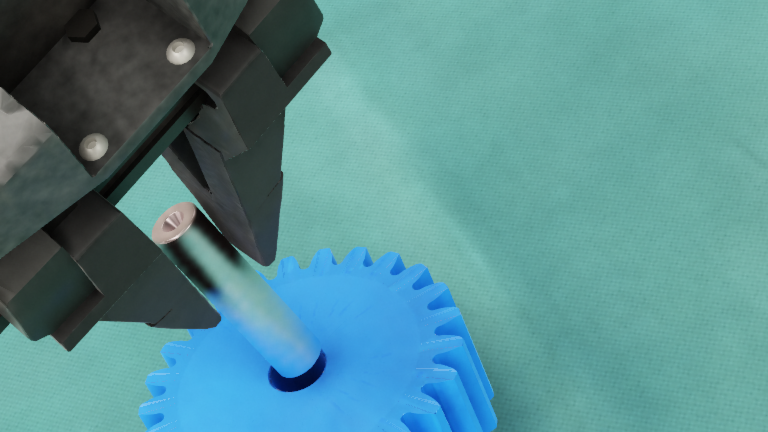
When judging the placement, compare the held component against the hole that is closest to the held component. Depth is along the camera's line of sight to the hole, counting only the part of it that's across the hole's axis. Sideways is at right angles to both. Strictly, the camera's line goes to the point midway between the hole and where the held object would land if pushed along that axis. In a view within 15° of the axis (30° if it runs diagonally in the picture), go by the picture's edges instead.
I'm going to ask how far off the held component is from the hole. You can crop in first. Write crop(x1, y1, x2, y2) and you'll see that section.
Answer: crop(160, 192, 400, 432)
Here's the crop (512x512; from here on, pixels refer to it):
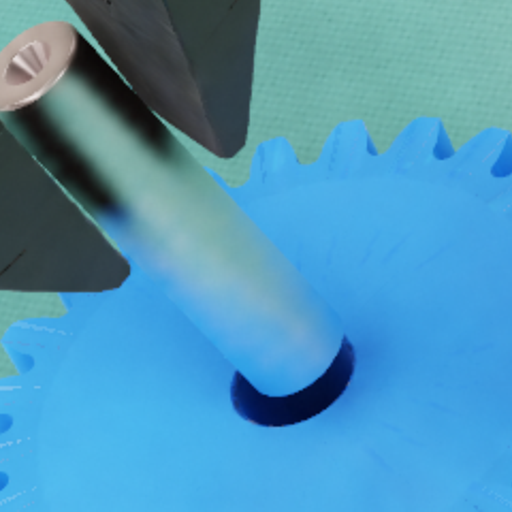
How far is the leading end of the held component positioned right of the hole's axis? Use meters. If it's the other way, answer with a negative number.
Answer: +0.0017
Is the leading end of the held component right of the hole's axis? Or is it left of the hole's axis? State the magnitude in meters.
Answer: 0.0017 m right
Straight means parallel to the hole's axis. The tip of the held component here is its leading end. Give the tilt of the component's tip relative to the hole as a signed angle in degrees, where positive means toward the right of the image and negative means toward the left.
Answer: +13°
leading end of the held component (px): [299, 353]
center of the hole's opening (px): [292, 375]
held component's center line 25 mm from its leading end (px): [168, 213]
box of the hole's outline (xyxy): [235, 330, 350, 422]
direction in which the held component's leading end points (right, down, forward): [0.52, 0.63, 0.57]
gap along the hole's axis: 0.0049 m
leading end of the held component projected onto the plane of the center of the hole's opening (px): [314, 383]
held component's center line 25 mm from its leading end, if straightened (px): [218, 196]
